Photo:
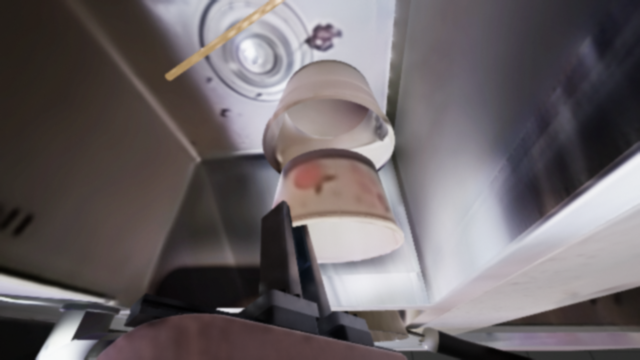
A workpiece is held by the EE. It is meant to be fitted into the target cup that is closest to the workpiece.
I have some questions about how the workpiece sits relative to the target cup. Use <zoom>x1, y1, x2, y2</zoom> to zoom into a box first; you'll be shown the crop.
<zoom>170, 50, 450, 330</zoom>
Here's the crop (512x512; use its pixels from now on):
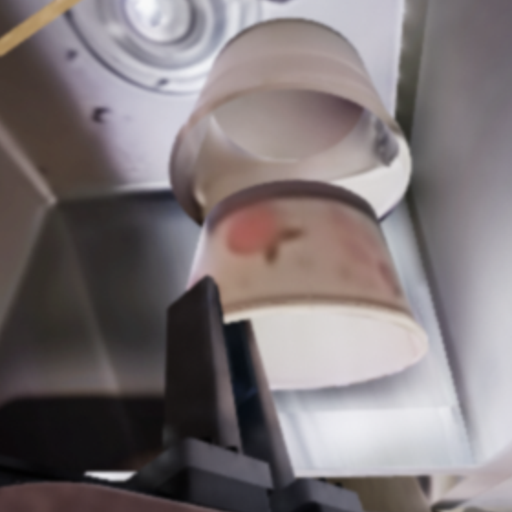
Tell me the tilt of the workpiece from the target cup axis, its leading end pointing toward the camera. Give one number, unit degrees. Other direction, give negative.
5
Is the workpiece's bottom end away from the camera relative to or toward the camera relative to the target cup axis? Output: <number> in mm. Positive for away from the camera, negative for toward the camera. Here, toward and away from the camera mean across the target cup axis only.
7.9
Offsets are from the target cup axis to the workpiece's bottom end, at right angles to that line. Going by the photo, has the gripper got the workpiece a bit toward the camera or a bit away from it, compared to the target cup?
A bit away from the camera, 7.9 mm.
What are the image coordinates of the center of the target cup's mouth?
(288, 185)
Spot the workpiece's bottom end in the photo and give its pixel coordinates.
(290, 235)
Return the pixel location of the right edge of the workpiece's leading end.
(377, 231)
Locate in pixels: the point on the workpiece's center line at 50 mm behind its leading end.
(294, 325)
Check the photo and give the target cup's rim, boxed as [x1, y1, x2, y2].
[176, 89, 404, 249]
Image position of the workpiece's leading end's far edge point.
(290, 274)
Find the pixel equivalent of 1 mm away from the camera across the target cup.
1.3
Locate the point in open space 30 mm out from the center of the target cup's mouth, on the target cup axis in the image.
(289, 229)
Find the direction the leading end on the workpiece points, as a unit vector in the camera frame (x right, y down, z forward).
[-0.02, -0.85, 0.53]
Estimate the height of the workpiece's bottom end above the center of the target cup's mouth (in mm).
27.8 mm
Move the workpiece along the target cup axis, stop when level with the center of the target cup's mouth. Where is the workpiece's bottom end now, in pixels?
(289, 195)
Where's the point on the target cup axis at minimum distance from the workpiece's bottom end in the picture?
(289, 225)
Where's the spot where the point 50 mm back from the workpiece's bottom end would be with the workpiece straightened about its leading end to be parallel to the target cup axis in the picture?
(292, 322)
